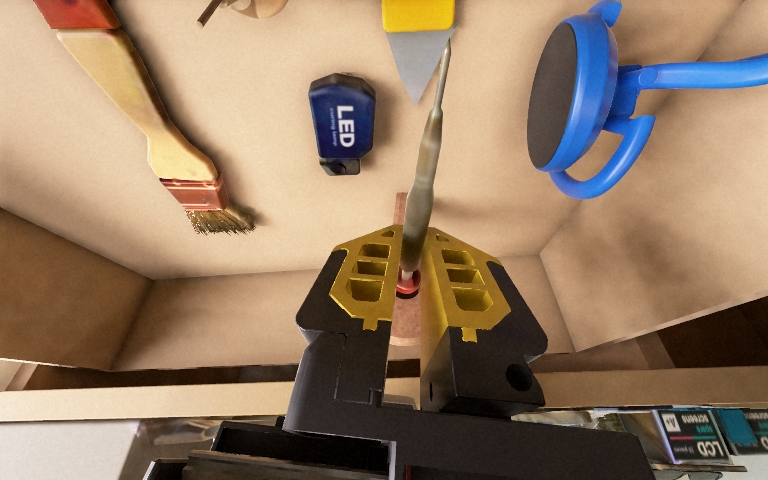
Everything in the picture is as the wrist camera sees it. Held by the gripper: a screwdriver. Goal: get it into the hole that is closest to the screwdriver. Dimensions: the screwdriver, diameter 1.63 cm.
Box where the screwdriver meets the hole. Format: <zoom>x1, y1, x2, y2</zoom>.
<zoom>350, 210, 460, 320</zoom>
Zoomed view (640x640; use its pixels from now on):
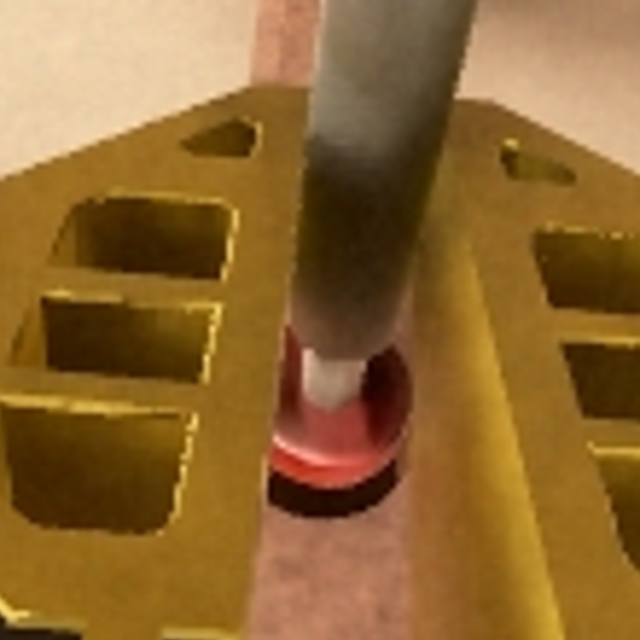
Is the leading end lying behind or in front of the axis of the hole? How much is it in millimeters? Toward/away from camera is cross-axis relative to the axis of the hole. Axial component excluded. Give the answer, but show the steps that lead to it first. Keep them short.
Leading end at (325, 413), hole at (319, 427)
Gap along the axis ≈ 4.5 mm
Pushed straight in, it lands at (322, 431)
Its miss has a component of 2.9 px toward the viewer
Scale that way ≈ 8.98 px/mm
Offset = 2.9 / 8.98 = 0.3 mm
Answer: 0.3 mm in front
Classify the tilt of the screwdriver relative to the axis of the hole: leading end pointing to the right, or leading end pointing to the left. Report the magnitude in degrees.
1 deg right
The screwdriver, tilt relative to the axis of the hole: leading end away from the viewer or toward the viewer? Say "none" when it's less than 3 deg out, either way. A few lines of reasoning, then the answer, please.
If it were straight, the screwdriver would be seen about 24° from end-on
It's seen about 26° from end-on
Its tail end leans 26 - 24 = 2° away from the viewer, so its leading end points toward the viewer
Answer: none
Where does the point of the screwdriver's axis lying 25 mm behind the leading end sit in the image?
(348, 288)
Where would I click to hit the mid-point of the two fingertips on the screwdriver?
(364, 136)
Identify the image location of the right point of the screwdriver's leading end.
(406, 430)
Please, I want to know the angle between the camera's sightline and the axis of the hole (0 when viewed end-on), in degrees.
23
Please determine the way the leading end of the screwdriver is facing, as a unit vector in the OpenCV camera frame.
[-0.01, 0.57, 0.82]
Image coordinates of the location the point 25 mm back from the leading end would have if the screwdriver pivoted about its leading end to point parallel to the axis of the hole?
(348, 299)
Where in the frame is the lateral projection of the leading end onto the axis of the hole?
(322, 410)
